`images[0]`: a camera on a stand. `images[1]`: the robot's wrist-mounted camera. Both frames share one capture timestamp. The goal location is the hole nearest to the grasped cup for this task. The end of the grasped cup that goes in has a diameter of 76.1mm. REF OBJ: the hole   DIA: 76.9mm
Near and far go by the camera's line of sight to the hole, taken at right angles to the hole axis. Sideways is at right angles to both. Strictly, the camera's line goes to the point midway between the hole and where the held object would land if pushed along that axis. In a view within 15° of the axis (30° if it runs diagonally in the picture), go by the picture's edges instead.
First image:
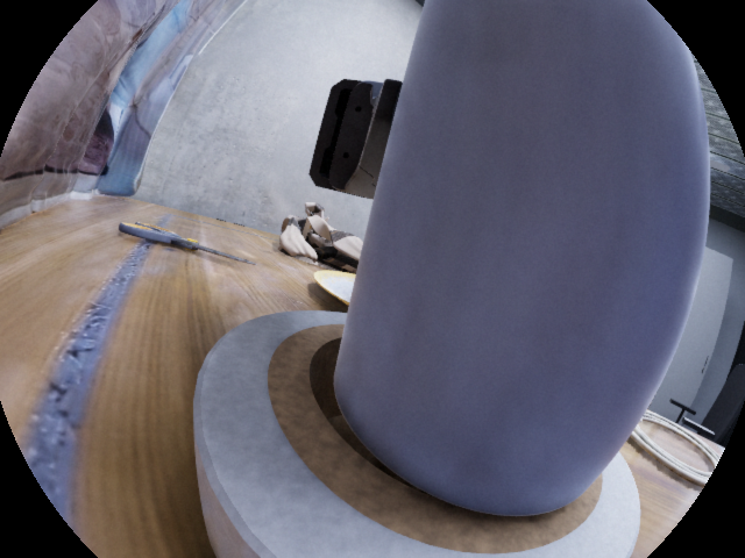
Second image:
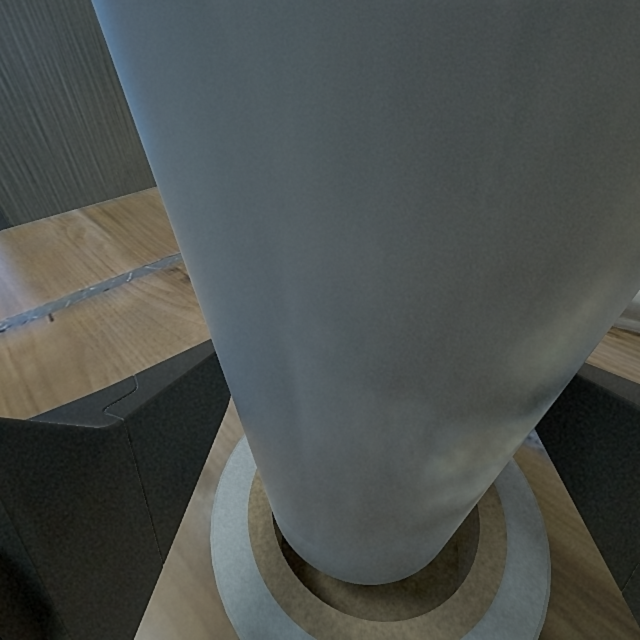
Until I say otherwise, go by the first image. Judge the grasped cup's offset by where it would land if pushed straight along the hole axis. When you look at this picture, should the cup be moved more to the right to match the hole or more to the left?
left
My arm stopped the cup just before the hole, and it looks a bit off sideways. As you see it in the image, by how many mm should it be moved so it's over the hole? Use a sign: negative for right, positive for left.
+6.3 mm
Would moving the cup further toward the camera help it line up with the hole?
No
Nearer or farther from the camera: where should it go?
farther
